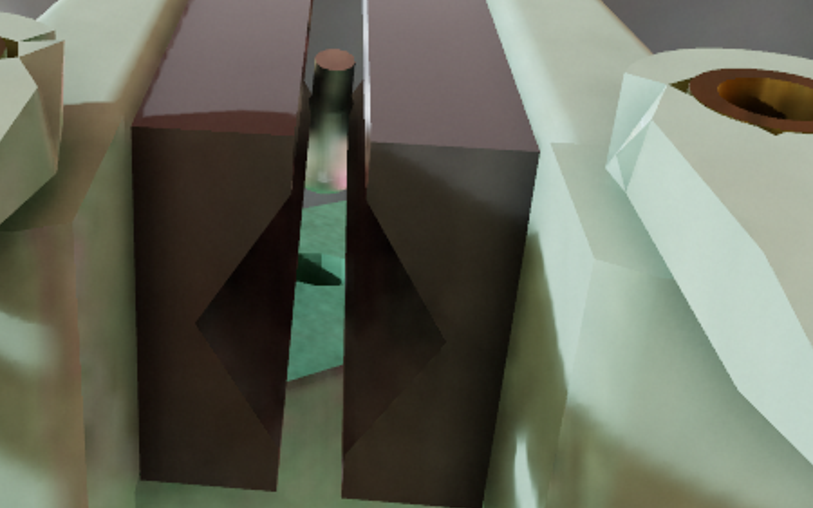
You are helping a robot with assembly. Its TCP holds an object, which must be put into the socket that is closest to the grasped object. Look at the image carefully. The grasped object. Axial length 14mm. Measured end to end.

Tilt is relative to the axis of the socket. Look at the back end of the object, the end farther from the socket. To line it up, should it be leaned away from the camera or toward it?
Away
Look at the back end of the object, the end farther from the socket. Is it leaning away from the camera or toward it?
Toward it
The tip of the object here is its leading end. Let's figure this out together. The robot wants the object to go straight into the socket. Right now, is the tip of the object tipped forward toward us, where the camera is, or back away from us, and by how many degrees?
Back away from us, 21.2 degrees.
